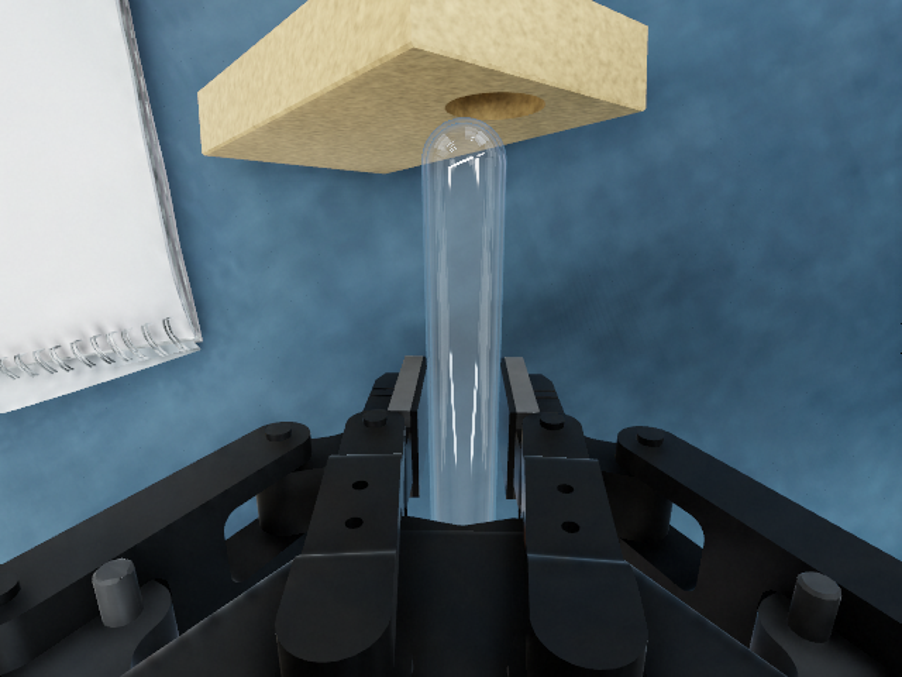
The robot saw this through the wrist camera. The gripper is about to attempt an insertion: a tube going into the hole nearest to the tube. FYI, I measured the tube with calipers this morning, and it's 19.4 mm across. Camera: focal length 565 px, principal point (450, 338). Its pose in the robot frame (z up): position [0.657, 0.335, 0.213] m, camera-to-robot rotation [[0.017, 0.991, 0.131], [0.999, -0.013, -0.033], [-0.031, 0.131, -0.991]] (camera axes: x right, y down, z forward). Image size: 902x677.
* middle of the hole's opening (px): (494, 107)
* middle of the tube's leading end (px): (464, 117)
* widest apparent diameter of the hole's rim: 101 px
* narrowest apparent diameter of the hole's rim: 28 px
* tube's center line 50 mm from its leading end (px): (463, 326)
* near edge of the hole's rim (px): (496, 92)
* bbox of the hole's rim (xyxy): [444, 92, 545, 119]
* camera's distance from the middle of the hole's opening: 13.1 cm
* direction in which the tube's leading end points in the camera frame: [-0.01, -0.92, -0.40]
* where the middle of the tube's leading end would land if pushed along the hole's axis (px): (463, 112)
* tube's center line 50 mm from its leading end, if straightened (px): (467, 341)
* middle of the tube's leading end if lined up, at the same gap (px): (494, 111)
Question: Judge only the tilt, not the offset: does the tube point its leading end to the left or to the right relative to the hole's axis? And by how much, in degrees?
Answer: right, 1 deg
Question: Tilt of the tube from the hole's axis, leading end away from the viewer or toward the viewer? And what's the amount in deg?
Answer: toward, 16 deg
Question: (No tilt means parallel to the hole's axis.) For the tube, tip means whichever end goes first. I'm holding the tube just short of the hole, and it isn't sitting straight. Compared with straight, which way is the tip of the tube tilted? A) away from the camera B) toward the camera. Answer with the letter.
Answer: B
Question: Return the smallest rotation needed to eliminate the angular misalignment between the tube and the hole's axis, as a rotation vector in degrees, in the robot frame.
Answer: [0, -16, 1]
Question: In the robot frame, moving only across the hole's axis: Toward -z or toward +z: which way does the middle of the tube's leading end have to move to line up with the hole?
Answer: +z
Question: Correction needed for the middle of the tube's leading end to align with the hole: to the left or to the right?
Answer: right
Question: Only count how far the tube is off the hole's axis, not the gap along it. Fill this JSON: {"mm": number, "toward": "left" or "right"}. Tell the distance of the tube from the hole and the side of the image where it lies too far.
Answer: {"mm": 6.7, "toward": "left"}
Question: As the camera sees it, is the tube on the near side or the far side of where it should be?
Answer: the far side
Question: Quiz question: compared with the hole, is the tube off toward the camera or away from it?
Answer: Away from it
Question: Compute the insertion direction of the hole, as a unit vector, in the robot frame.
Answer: [-1.00, 0.00, 0.00]
